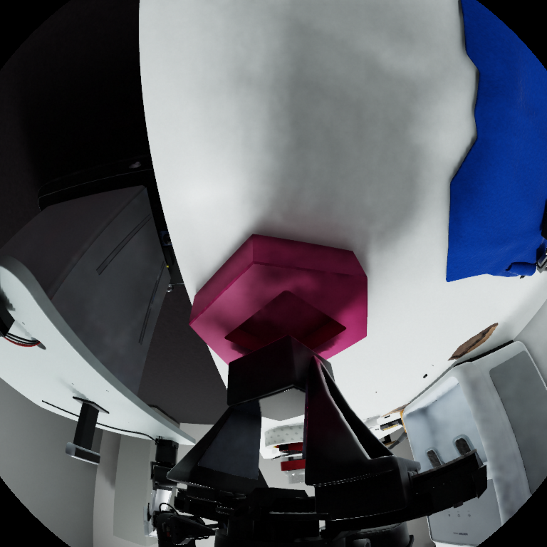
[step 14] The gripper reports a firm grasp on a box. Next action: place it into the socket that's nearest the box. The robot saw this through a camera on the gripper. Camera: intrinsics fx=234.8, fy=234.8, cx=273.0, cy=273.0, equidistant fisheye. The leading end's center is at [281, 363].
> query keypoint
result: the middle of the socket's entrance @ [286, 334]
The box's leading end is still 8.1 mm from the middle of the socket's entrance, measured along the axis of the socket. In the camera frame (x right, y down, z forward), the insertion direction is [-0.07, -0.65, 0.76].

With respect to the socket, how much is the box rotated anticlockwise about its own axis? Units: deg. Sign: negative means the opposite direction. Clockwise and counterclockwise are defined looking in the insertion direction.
-8
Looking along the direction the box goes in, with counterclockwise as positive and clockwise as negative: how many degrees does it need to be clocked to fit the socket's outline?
8°
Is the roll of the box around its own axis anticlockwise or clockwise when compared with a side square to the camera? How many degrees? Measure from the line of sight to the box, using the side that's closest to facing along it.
anticlockwise, 35 degrees
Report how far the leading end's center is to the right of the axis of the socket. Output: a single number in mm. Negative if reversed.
-5.5
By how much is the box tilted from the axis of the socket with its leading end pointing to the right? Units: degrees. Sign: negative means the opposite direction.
+1
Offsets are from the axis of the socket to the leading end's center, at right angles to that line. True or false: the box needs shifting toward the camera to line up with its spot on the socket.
True
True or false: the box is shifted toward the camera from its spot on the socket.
False
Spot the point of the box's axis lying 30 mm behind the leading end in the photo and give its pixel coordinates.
[285, 406]
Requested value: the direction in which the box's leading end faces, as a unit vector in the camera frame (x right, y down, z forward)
[-0.06, -0.63, 0.77]
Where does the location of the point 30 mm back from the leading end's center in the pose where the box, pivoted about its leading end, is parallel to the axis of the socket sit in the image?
[286, 406]
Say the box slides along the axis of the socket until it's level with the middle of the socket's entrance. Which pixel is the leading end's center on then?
[280, 352]
